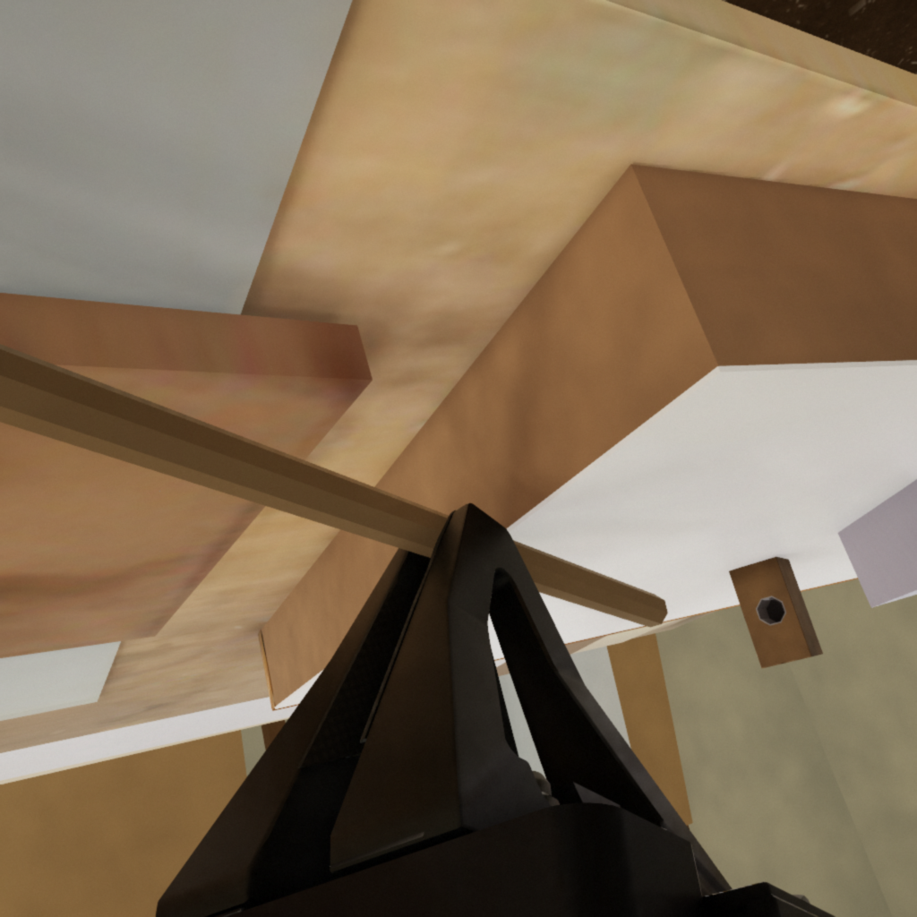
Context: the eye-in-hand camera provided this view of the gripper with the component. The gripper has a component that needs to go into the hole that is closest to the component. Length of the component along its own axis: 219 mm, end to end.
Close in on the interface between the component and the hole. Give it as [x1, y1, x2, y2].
[600, 480, 840, 720]
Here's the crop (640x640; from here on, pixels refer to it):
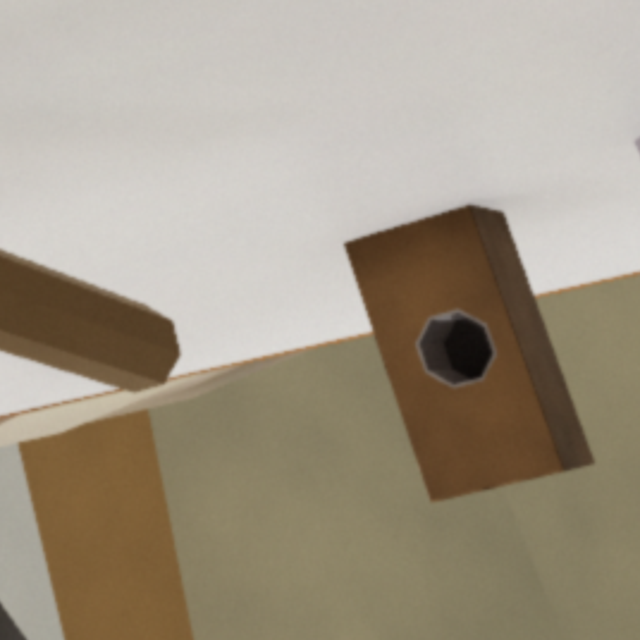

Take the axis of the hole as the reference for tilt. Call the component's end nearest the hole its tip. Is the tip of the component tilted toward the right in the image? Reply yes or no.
yes

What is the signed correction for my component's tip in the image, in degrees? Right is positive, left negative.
-6°

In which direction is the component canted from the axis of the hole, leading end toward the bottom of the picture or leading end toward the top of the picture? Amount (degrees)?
9° down

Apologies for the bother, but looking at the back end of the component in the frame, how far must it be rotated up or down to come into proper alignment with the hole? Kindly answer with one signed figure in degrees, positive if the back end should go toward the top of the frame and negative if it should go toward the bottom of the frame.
-9°

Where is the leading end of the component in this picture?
(140,348)

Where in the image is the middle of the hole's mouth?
(455,348)

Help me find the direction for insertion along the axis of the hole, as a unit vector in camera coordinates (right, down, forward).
[0.55, 0.15, 0.82]

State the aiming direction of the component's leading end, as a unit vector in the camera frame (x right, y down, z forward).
[0.63, 0.30, 0.72]

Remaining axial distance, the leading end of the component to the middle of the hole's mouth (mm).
Can't tell exactly when looking along the axis: probably 120 to 156 mm. A look from the side would settle it.

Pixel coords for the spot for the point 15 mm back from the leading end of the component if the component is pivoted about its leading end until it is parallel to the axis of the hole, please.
(86,349)

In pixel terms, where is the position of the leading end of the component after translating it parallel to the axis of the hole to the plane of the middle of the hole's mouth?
(433,345)

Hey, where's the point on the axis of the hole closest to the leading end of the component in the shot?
(170,352)
